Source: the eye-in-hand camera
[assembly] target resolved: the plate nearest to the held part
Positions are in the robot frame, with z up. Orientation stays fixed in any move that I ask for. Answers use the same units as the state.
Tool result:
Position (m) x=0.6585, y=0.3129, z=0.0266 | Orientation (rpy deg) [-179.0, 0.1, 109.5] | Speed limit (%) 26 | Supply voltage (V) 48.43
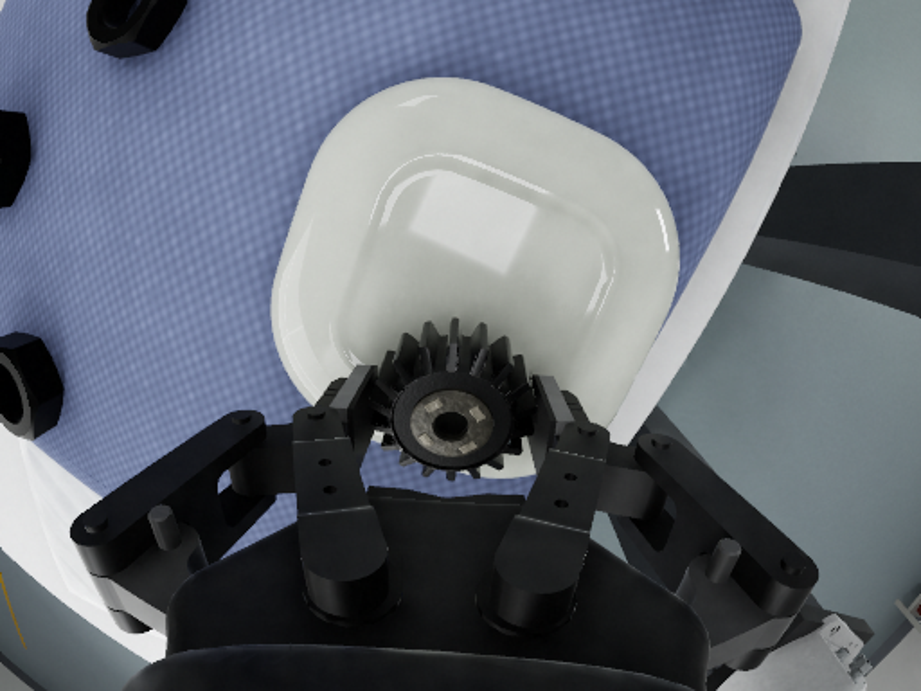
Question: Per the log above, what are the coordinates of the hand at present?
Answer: x=0.6585, y=0.3129, z=0.0266
